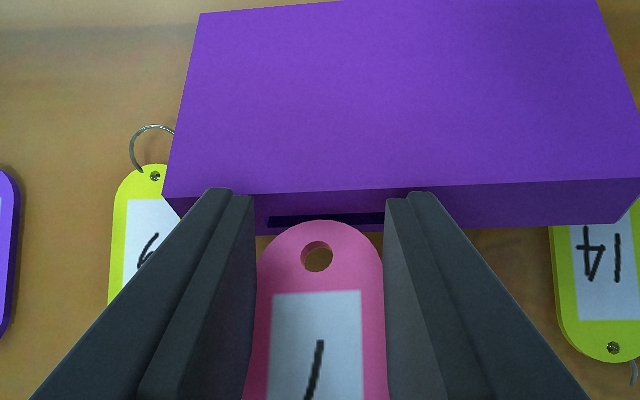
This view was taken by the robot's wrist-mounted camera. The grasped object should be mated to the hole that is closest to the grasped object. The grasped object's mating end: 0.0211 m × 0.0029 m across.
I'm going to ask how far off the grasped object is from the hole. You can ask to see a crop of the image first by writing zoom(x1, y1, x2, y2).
zoom(170, 120, 450, 400)
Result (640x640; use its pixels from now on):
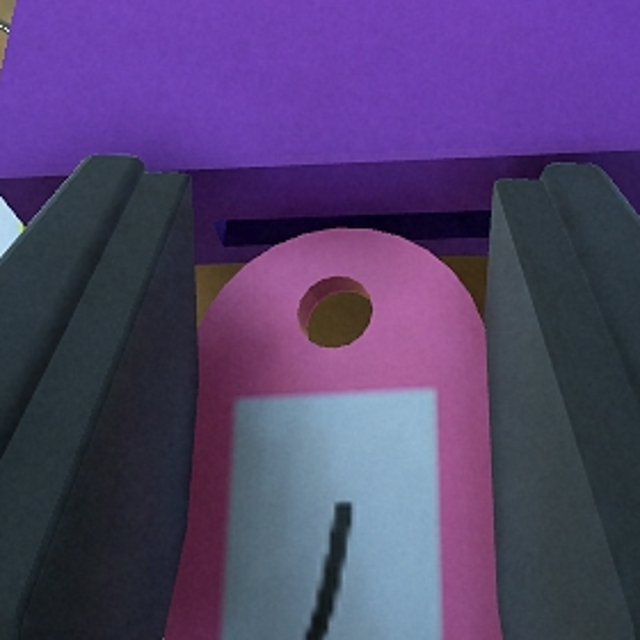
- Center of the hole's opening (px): (363, 228)
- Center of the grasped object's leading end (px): (340, 236)
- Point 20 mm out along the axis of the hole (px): (359, 495)
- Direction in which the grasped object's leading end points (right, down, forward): [0.02, -0.88, 0.47]
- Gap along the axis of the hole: 1.6 mm
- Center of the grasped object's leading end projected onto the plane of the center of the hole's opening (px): (341, 216)
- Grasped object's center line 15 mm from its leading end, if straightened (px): (334, 436)
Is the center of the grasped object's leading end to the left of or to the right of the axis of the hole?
Left
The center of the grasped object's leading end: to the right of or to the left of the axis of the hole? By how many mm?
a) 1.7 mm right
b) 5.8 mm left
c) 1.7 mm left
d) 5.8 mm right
c
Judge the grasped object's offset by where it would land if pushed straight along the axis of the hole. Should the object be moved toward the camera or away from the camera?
away from the camera
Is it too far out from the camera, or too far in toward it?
Too far in toward the camera, 1.8 mm.
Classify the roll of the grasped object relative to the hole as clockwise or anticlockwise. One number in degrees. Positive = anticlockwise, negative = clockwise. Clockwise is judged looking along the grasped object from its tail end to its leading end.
+5
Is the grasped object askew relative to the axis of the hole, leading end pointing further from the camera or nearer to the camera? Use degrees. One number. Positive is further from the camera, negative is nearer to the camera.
-2
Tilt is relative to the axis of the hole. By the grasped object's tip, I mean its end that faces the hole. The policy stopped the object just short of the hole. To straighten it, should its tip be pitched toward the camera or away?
Its tip should be pitched away from the camera.
